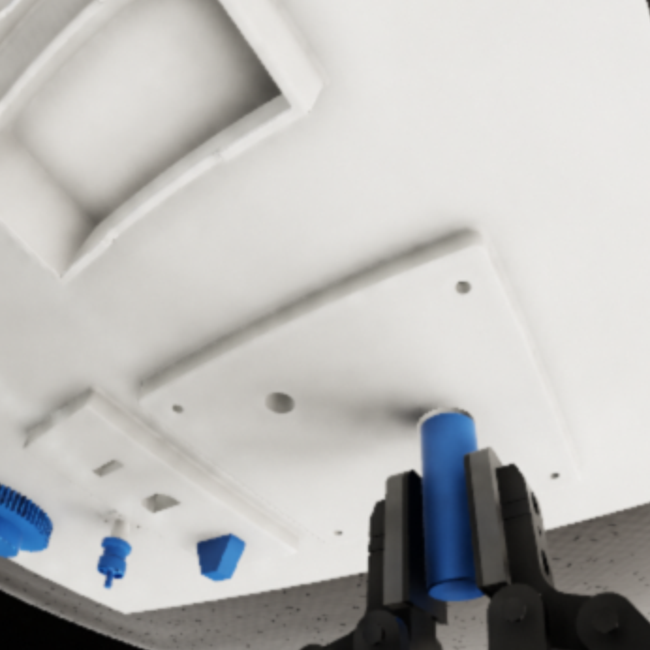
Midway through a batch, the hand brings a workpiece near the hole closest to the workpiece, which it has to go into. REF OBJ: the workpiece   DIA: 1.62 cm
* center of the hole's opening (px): [445, 426]
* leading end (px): [447, 428]
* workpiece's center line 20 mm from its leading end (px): [452, 488]
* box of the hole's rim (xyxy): [417, 408, 474, 443]
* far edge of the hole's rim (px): [447, 443]
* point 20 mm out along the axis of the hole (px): [450, 483]
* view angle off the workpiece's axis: 53°
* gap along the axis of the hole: 4 mm
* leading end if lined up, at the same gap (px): [446, 437]
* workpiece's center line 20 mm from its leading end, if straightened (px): [452, 488]
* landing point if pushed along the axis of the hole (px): [446, 418]

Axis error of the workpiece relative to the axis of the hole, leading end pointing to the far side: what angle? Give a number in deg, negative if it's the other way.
0

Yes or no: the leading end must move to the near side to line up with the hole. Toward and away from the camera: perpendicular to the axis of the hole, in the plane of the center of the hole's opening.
no

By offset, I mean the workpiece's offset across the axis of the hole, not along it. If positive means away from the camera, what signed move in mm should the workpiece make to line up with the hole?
+4 mm
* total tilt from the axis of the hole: 0°
